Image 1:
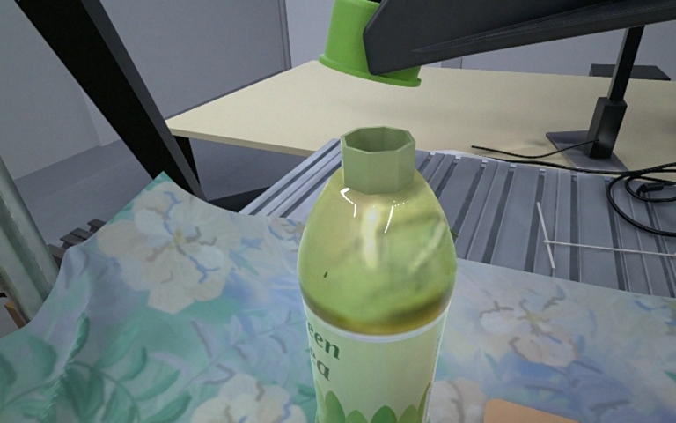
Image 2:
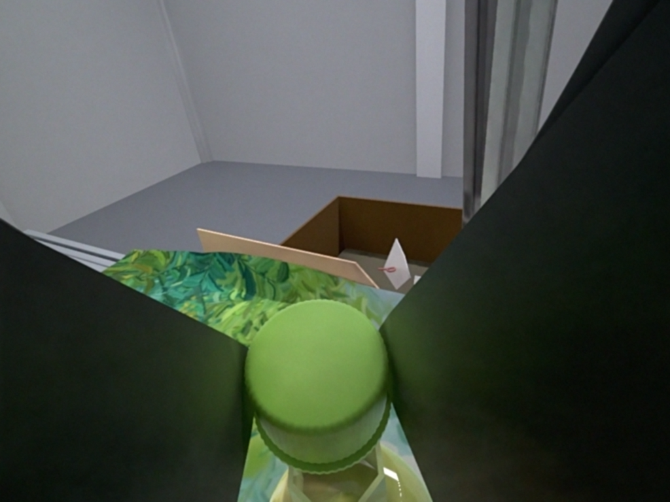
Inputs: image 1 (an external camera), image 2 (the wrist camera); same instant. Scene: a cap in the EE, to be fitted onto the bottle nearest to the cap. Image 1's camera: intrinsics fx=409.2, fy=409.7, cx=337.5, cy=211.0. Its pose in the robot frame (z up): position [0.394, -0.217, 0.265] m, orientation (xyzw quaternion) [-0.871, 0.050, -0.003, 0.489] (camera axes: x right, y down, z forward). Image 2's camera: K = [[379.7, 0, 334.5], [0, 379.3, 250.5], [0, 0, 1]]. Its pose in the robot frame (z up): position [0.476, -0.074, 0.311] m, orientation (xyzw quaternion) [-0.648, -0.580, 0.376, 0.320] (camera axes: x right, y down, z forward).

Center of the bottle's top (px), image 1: [376, 138]
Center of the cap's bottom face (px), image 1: [369, 72]
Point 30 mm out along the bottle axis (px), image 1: [377, 47]
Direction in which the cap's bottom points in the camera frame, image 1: [-0.21, 0.87, 0.44]
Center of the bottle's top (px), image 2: [335, 460]
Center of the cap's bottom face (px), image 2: [322, 396]
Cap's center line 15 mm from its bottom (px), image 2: [317, 367]
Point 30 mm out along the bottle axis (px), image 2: [320, 385]
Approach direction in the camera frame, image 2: [0.12, 0.85, 0.51]
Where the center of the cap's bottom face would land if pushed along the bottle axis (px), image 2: [333, 451]
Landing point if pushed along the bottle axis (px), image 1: [369, 139]
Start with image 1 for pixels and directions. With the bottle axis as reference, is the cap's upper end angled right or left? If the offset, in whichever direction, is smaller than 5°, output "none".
Right
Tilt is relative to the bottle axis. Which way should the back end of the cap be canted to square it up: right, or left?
It should be canted left.
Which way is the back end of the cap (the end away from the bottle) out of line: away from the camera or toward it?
Away from the camera
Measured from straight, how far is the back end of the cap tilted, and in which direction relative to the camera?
6°, away from the camera
